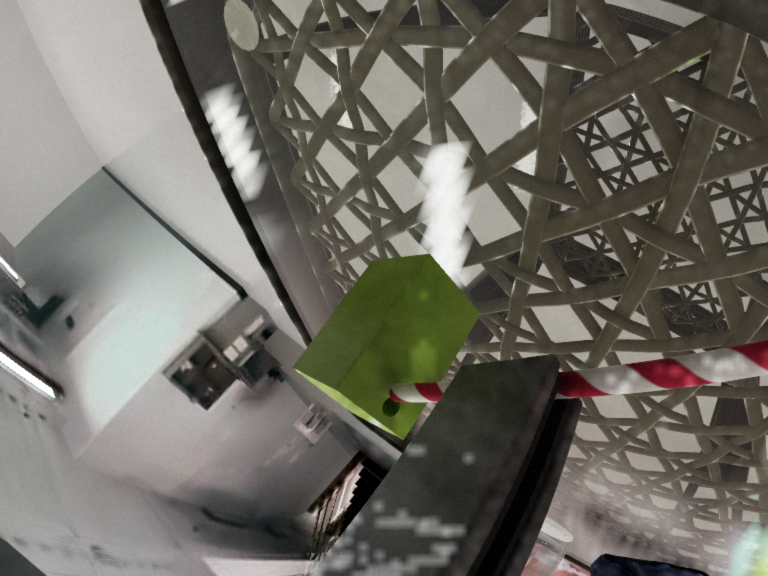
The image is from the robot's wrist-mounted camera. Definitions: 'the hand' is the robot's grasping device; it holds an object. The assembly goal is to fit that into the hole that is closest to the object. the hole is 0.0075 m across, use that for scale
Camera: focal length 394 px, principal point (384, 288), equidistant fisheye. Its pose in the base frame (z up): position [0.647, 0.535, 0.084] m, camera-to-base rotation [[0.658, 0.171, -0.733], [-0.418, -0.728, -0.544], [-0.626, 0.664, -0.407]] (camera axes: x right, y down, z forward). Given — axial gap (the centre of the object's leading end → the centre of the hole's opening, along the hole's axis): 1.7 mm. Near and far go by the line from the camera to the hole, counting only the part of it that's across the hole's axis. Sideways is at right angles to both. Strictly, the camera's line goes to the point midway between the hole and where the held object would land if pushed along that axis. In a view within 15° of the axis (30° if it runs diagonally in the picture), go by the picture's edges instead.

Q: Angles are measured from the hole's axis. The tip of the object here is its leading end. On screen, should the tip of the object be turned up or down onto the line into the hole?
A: up
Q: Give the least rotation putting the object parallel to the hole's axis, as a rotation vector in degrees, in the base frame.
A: [3, -11, -6]
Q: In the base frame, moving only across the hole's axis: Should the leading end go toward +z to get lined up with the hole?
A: yes
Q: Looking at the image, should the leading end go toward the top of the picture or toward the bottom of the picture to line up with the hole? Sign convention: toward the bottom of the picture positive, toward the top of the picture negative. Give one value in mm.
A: +5.6
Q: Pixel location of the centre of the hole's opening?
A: (391, 407)
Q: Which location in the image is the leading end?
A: (396, 392)
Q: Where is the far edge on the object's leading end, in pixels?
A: (403, 395)
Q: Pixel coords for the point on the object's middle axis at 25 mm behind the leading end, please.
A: (446, 391)
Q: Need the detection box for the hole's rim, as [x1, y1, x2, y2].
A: [382, 397, 399, 416]
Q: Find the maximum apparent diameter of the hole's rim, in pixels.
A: 21
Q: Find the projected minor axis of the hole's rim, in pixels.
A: 16
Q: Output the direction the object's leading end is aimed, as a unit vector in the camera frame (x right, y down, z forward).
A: [-0.59, 0.21, 0.78]
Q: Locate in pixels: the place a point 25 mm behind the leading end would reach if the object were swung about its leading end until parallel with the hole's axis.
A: (443, 409)
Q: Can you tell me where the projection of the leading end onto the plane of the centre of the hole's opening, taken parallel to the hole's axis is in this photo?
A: (393, 391)
